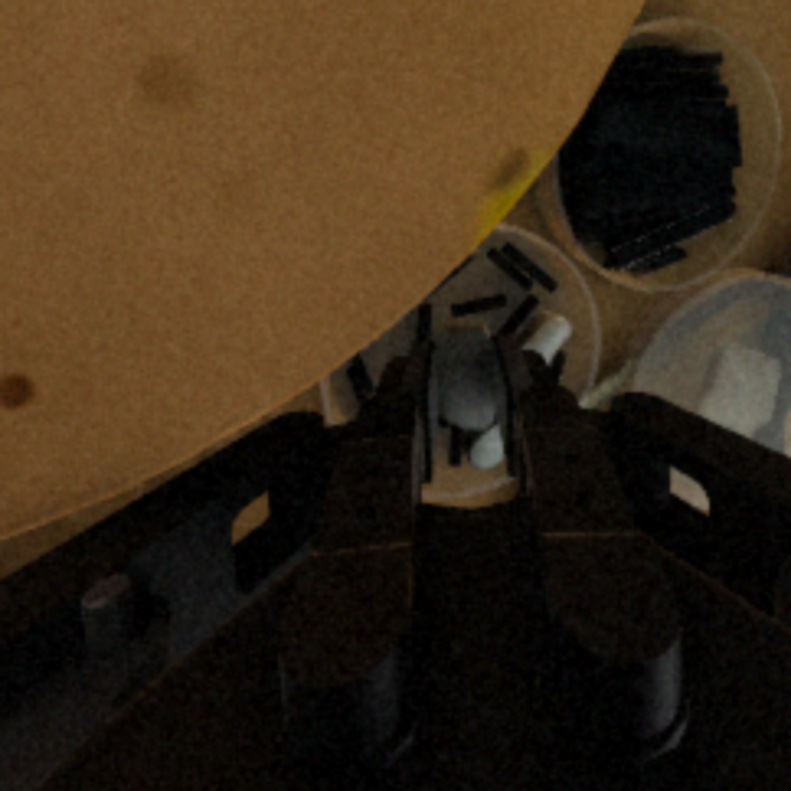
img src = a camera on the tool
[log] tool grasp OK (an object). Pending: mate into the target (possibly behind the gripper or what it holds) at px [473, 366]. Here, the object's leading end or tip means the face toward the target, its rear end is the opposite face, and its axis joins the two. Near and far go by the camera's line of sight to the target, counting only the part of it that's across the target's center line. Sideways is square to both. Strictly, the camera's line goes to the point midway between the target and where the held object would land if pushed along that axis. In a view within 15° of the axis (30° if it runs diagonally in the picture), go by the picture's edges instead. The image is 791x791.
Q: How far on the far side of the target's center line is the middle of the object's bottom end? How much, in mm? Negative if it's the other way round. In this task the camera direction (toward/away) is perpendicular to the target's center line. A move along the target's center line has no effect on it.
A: -3
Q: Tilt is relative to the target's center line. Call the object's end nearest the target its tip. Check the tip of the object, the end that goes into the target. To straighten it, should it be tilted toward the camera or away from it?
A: Toward the camera
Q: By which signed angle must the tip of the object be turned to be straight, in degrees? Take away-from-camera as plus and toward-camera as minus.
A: -12°
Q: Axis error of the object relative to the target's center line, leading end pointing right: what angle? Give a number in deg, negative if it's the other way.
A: 11
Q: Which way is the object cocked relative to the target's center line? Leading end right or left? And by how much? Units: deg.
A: right, 11°
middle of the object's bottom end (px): (464, 370)
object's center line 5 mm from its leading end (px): (464, 377)
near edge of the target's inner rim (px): (399, 254)
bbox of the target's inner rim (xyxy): [328, 230, 596, 494]
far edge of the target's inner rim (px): (535, 461)
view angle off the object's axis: 23°
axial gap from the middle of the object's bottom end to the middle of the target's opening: 3 mm
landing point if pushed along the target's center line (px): (461, 365)
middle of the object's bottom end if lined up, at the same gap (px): (476, 371)
